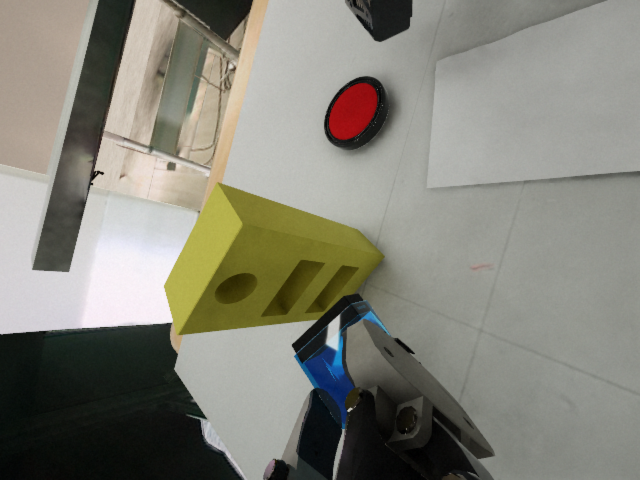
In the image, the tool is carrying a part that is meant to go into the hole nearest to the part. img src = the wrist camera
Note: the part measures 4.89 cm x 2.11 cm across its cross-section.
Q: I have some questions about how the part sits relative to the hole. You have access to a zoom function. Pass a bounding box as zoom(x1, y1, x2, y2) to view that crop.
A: zoom(240, 220, 410, 390)
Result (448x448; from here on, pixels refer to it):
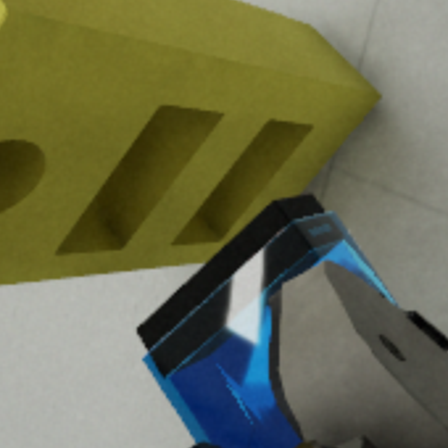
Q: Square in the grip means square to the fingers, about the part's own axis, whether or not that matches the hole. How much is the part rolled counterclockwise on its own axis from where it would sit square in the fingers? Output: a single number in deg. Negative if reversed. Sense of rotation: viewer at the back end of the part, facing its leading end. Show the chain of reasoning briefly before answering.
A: Across its leading end, its midline runs from x=157, y=318 to x=292, y=193
Square in the fingers, that would run from x=158, y=318 to x=291, y=193
So it's rolled about 2° clockwise
Answer: -2
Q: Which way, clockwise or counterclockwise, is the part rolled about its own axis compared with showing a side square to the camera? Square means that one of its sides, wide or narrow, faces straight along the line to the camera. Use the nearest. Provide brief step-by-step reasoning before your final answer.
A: Across its leading end, its midline runs from x=157, y=318 to x=292, y=193
Square to the camera, that would run from x=132, y=322 to x=306, y=198
So it's rolled about 32° counterclockwise
Answer: counterclockwise
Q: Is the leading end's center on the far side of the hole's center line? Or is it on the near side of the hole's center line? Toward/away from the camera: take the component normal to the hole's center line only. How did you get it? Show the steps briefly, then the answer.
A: Leading end at x=221, y=259, hole at x=139, y=183
Gap along the axis ≈ 32.9 mm
Pushed straight in, it lands at x=149, y=154
Its miss has a component of 18.7 px to the near side
Scale that way ≈ 2.05 px/mm
Offset = 18.7 / 2.05 = 9.1 mm
Answer: near side
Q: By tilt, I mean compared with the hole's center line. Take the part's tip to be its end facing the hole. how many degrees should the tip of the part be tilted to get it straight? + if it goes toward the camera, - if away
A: -10°
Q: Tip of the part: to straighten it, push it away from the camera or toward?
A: Away
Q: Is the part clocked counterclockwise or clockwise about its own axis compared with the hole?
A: clockwise
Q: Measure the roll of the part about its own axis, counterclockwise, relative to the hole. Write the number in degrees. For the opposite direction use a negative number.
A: -2
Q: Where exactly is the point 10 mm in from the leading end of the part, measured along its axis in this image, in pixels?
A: x=247, y=298
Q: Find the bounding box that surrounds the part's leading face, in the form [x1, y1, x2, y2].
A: [132, 190, 310, 327]
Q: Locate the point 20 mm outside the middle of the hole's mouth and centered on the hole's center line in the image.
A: x=178, y=244
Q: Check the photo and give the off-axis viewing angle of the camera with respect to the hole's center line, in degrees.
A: 60
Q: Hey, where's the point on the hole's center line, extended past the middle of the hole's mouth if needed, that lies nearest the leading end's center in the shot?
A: x=207, y=288
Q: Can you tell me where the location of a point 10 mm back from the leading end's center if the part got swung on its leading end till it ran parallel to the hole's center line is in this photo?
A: x=246, y=296
